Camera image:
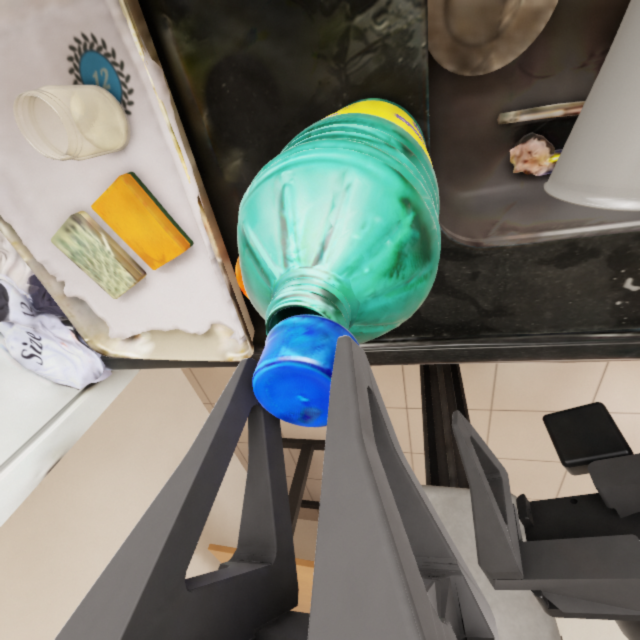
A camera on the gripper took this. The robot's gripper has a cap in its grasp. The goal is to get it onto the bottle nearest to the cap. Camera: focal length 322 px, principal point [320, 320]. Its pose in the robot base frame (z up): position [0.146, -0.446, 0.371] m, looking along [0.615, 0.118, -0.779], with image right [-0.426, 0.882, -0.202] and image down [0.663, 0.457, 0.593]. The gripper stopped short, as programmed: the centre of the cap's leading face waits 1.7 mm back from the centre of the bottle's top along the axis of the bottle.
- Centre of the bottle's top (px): [301, 336]
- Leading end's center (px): [313, 353]
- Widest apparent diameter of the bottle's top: 77 px
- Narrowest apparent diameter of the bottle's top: 57 px
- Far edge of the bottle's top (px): [293, 361]
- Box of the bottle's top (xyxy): [264, 303, 340, 364]
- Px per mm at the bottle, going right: 2.8
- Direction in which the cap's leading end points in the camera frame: [0.19, -0.59, 0.78]
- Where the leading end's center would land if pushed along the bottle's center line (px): [314, 349]
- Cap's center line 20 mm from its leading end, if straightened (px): [299, 396]
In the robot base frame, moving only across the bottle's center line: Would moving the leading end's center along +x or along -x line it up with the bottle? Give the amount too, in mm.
-x, 3.1 mm
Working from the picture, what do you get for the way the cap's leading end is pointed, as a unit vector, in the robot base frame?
[0.01, -0.01, -1.00]
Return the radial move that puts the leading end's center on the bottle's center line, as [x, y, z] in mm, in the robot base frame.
[-3.1, -6.7, 0.0]
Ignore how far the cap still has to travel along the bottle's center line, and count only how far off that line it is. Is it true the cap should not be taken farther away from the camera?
Yes
